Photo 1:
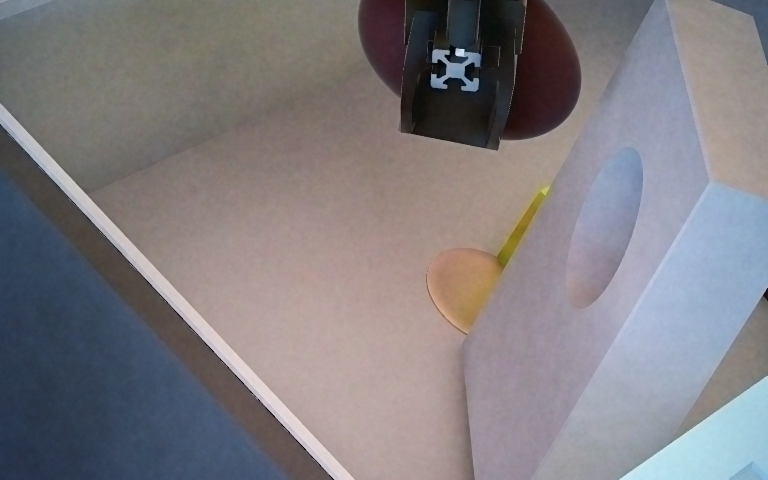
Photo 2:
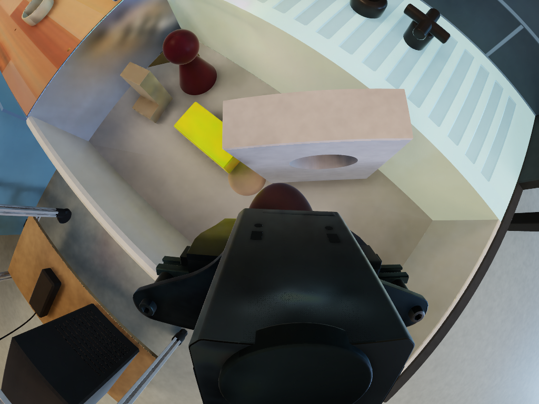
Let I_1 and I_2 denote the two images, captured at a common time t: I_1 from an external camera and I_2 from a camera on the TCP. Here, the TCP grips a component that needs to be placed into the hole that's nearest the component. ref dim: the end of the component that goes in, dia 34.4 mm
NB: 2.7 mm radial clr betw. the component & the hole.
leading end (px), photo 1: (567, 108)
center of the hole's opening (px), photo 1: (603, 227)
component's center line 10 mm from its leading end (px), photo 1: (535, 87)
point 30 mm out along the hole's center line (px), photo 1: (487, 188)
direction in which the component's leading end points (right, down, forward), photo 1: [0.78, 0.46, 0.41]
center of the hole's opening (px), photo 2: (323, 162)
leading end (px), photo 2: (278, 184)
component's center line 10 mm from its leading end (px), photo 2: (279, 202)
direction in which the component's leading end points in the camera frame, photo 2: [-0.02, -0.95, 0.32]
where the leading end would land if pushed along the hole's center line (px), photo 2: (277, 160)
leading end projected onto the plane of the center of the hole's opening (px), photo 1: (617, 125)
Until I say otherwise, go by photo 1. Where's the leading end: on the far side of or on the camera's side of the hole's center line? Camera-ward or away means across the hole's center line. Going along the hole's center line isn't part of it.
far side
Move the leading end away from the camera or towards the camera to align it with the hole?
towards
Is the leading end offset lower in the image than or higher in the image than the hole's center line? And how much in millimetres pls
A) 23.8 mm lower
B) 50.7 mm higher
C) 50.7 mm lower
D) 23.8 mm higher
D
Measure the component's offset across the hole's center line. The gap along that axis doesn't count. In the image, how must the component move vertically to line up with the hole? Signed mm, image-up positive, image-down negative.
-23.8 mm
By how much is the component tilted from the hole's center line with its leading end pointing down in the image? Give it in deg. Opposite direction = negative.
+12
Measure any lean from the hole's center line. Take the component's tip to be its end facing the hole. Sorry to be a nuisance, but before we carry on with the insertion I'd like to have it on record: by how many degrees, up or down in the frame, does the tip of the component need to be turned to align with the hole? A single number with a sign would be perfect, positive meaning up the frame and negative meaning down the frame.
+12°
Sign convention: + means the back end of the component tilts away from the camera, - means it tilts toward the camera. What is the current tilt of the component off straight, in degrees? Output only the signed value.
-9
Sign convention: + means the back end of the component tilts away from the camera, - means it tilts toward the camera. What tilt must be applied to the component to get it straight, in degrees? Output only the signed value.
+9
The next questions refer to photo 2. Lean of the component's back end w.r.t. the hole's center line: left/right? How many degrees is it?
right, 1°
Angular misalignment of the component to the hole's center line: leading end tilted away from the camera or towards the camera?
away
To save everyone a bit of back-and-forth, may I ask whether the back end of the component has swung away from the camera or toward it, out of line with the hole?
Toward
